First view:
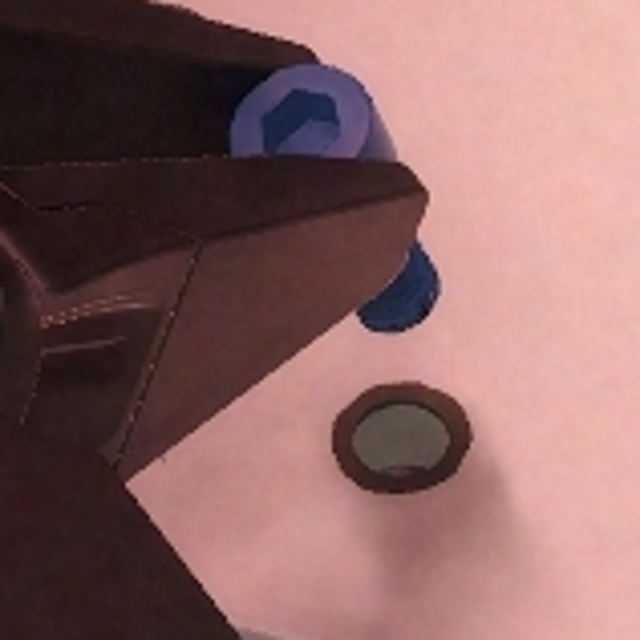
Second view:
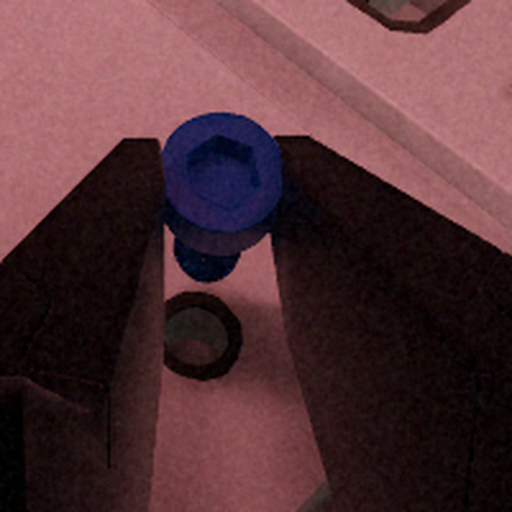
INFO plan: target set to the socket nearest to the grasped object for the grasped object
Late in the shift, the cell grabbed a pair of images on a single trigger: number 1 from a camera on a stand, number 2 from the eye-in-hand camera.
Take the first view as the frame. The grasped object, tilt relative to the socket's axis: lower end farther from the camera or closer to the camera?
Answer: farther

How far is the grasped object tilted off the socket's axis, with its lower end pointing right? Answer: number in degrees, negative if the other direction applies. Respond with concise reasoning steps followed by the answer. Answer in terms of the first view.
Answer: Lower end at [397, 294]
20 mm back along its center line: [328, 176]
If it were straight, that would be at [390, 149]
The difference has a component of 63.4 px left
At about 11.64 px/mm, that's 63.4 / 11.64 = 5.4 mm
Its back end leans asin(5.4 / 20) = 16° that way, so its lower end points right
So: 16

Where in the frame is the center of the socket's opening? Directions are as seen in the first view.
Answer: [400, 437]

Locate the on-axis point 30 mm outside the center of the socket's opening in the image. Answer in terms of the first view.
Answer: [391, 228]

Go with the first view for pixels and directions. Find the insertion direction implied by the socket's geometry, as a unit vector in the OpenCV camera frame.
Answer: [-0.01, 0.62, 0.79]

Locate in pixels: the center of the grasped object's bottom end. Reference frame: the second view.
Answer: [206, 249]

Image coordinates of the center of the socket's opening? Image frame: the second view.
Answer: [196, 334]

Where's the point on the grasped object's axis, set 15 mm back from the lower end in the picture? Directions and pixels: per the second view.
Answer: [214, 211]

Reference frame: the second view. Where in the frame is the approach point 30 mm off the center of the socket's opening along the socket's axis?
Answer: [217, 205]

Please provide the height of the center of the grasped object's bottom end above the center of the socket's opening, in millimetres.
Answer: 19.9

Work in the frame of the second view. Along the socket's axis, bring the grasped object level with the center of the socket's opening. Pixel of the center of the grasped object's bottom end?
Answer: [193, 330]

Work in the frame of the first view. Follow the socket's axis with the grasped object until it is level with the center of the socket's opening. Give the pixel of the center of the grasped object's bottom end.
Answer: [403, 431]

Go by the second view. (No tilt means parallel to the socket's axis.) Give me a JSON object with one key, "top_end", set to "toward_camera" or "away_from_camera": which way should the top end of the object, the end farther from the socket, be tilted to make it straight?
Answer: {"top_end": "away_from_camera"}

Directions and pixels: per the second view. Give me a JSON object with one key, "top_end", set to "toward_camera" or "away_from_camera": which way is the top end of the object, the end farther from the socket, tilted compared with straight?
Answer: {"top_end": "toward_camera"}
